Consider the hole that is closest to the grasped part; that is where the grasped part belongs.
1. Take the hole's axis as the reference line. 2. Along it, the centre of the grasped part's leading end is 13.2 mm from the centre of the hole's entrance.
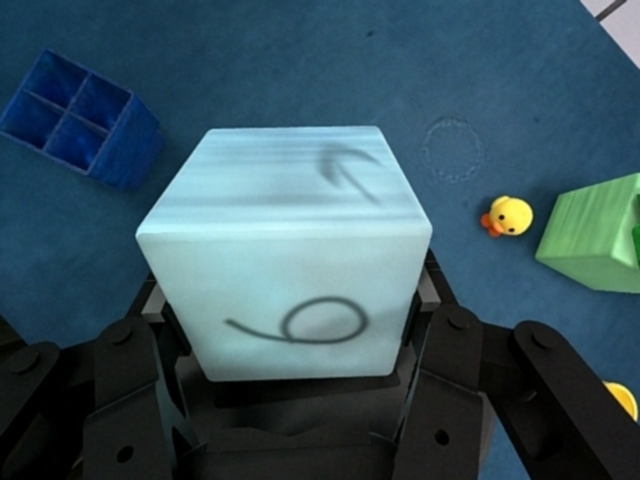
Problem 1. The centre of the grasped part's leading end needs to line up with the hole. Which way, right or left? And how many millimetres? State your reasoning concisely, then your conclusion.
Leading end at [301, 305], hole at [303, 327]
Gap along the axis ≈ 13.2 mm
Pushed straight in, it lands at [302, 326]
Its miss has a component of 0.9 px left
Scale that way ≈ 2.05 px/mm
Offset = 0.9 / 2.05 = 0.4 mm
Final answer: right, 0.4 mm

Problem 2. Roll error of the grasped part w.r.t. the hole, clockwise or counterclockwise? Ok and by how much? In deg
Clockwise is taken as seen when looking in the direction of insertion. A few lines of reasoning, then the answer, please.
Across its leading end, its midline runs from [227, 307] to [374, 303]
Matched to the hole, that would run from [226, 312] to [372, 298]
So it's rolled about 5° clockwise
Final answer: clockwise, 5°

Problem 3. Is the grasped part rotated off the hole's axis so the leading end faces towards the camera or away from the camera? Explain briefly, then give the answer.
Leading end at [301, 305]
50 mm back along its center line: [297, 216]
If it were straight, that would be at [297, 205]
The difference has a component of 9.4 px towards the camera
At about 1.03 px/mm, that's 9.4 / 1.03 = 9.1 mm
Its tail end leans asin(9.1 / 50) = 10° that way, so its leading end points away from the camera
Final answer: away
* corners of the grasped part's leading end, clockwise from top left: [239, 256], [362, 254], [391, 376], [208, 383]
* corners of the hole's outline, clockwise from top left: [235, 287], [357, 277], [403, 385], [212, 409]
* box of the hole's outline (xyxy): [212, 277, 403, 409]
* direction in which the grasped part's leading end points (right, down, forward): [-0.01, 0.78, 0.63]
